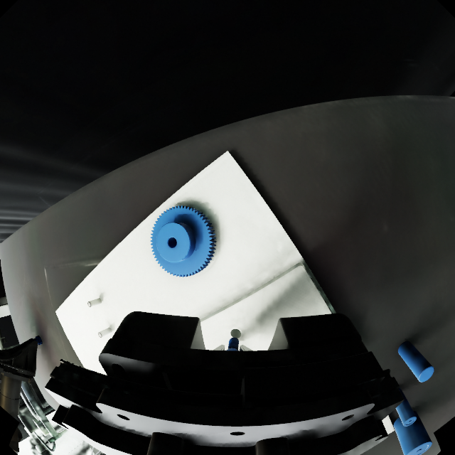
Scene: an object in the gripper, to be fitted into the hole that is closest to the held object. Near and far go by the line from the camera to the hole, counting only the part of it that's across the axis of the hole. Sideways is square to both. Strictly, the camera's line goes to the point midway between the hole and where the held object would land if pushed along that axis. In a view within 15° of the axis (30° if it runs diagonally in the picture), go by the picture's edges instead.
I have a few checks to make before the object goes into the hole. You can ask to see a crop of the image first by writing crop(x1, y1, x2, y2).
crop(200, 290, 300, 390)
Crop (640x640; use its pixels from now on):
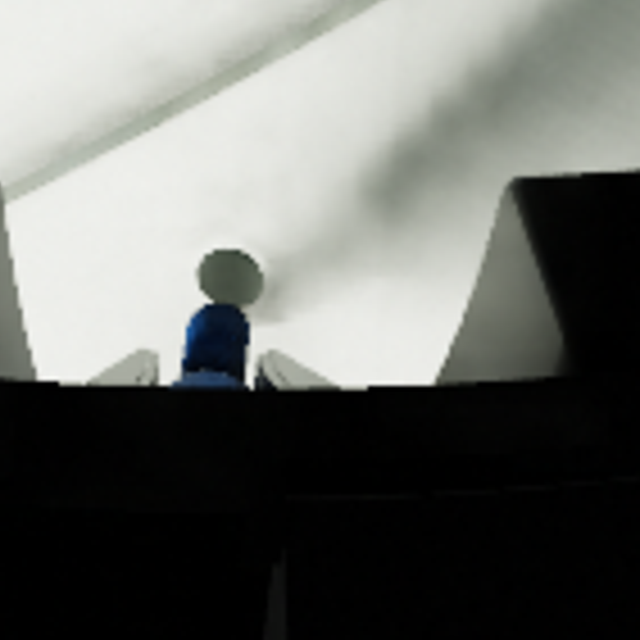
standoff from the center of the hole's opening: 3 mm
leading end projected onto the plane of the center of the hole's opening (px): (225, 314)
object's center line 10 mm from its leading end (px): (214, 367)
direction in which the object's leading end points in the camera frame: [0.08, -0.01, 1.00]
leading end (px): (218, 326)
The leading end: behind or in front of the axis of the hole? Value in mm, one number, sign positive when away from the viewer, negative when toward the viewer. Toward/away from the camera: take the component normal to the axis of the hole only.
5
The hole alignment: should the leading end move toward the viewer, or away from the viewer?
toward
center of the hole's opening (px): (230, 278)
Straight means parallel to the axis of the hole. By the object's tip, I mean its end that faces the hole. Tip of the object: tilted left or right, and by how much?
Left by 12°
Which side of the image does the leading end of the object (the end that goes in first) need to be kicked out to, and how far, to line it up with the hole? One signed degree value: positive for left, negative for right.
-12°
